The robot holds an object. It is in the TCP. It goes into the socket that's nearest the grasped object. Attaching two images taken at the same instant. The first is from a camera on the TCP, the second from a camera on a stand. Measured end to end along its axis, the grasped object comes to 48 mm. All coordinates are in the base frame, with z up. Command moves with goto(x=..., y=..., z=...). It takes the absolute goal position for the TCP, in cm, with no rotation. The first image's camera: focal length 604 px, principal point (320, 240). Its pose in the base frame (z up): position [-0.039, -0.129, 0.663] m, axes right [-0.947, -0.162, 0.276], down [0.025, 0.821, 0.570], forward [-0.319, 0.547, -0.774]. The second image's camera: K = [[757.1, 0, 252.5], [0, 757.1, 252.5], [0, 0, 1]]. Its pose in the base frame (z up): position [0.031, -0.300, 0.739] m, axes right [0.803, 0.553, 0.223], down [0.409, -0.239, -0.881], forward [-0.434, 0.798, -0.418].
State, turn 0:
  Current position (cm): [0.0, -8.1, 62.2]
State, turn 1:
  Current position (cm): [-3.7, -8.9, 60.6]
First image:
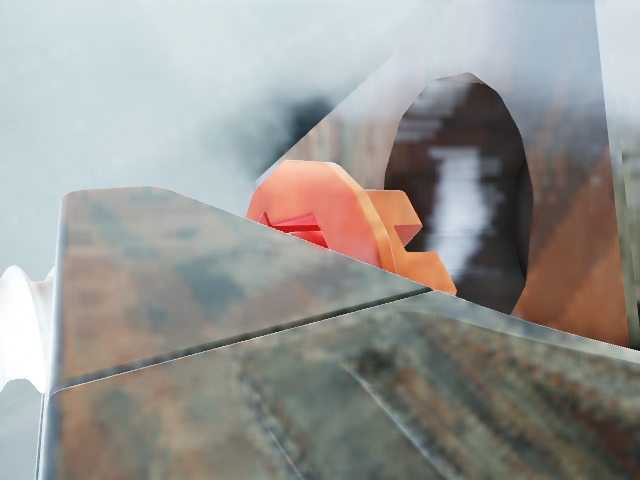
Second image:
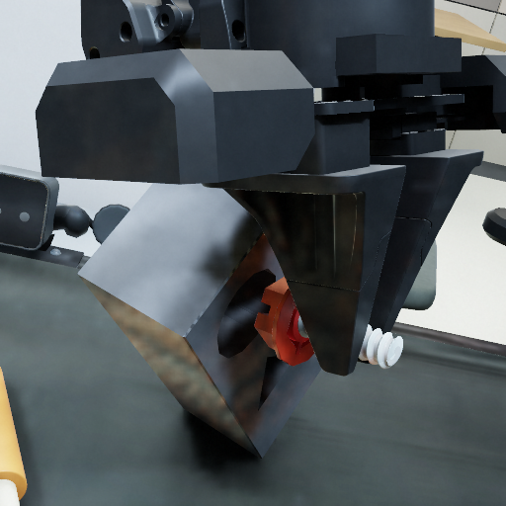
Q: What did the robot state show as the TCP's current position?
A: [-3.7, -8.9, 60.6]
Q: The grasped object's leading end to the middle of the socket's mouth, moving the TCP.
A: goto(x=-4.3, y=-10.0, z=60.5)
